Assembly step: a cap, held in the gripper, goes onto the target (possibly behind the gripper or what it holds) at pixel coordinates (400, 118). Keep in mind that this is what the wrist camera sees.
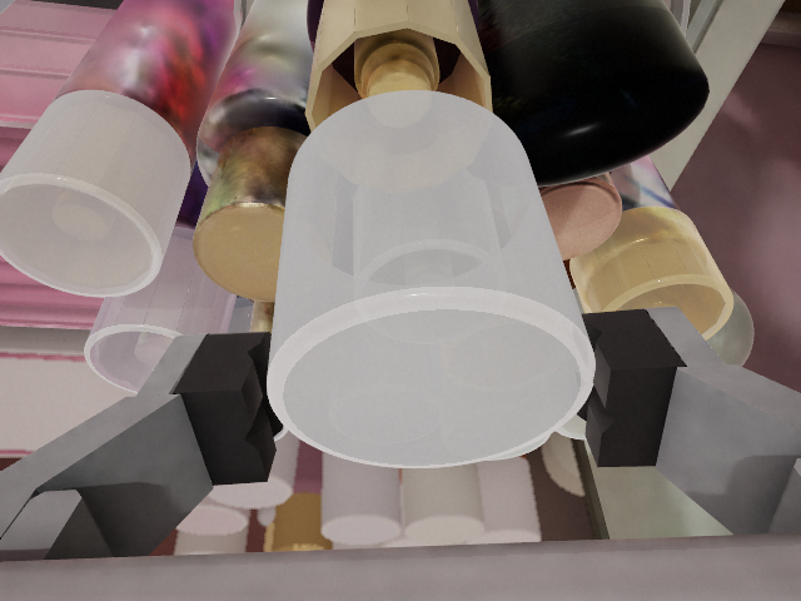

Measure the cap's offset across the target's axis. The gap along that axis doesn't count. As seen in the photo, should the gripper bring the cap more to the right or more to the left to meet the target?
It should bring it more to the left.

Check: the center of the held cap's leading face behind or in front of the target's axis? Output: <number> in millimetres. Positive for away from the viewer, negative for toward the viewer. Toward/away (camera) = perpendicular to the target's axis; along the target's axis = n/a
3.0

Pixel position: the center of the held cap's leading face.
[410, 202]

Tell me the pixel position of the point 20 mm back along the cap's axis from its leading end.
[416, 275]

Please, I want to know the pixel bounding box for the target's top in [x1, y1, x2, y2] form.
[305, 21, 493, 194]

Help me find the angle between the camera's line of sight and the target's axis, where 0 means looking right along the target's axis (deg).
31

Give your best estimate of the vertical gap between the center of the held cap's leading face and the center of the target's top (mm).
26.8

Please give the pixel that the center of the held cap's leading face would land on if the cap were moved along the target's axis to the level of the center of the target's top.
[404, 130]

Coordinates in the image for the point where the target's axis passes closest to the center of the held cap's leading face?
[405, 191]
